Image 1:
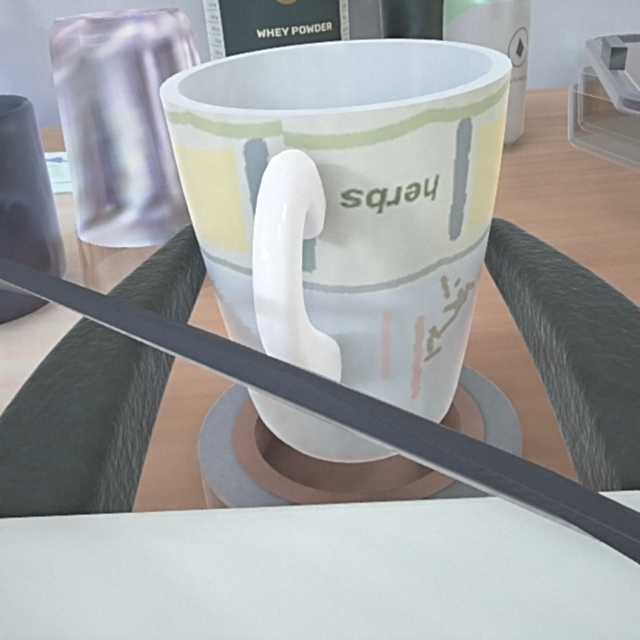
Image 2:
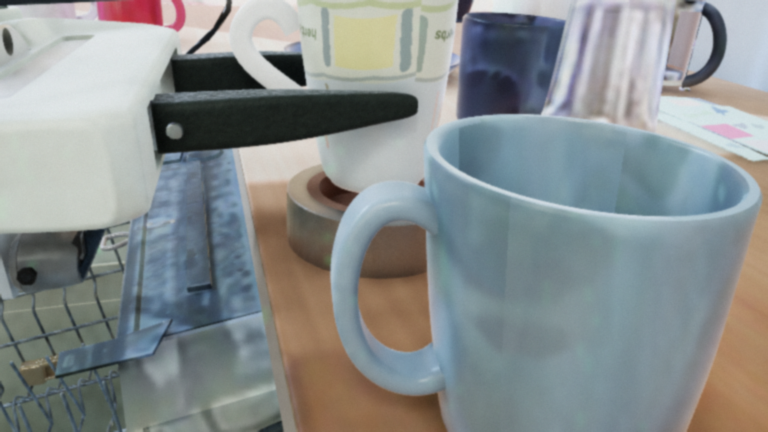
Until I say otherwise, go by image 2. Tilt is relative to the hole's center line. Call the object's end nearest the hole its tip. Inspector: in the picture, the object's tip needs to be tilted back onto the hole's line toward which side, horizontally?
Left
